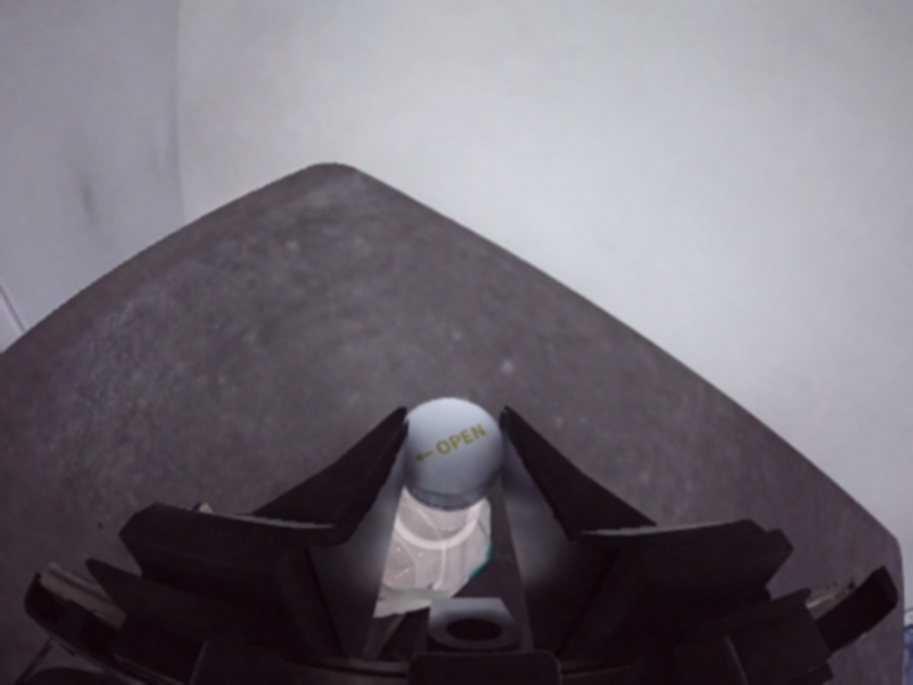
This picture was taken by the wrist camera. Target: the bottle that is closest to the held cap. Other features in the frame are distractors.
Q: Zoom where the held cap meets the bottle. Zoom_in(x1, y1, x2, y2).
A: zoom_in(360, 400, 560, 600)
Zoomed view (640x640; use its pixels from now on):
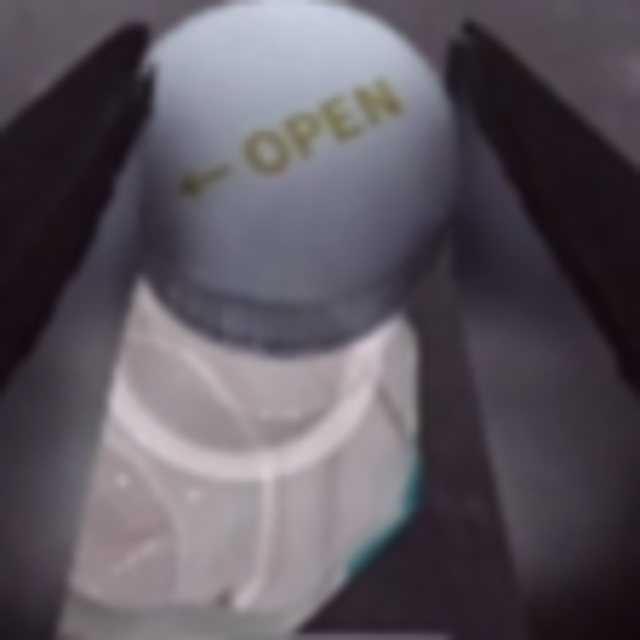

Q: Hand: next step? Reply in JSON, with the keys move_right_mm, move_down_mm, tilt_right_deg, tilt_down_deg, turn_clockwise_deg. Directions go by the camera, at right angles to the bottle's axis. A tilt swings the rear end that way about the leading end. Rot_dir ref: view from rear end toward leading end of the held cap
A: {"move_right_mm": 0.1, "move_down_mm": 7.0, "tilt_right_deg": 13, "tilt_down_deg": -1, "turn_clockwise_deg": 0}

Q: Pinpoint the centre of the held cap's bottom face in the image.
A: (281, 208)

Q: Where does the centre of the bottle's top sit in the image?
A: (271, 291)

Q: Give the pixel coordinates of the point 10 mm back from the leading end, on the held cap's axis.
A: (285, 164)

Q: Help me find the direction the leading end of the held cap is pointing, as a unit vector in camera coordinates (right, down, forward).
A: [-0.05, 0.64, 0.77]

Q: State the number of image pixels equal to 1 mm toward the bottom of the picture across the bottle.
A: 9.9

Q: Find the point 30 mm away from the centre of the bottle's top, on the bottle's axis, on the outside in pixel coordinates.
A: (374, 160)

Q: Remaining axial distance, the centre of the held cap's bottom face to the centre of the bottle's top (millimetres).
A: 3.7 mm

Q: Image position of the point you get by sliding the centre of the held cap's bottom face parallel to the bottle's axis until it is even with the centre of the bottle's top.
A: (271, 223)

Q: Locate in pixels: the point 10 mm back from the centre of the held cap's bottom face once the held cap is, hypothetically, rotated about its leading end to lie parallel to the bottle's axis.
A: (311, 165)

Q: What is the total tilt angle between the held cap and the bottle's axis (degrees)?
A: 13
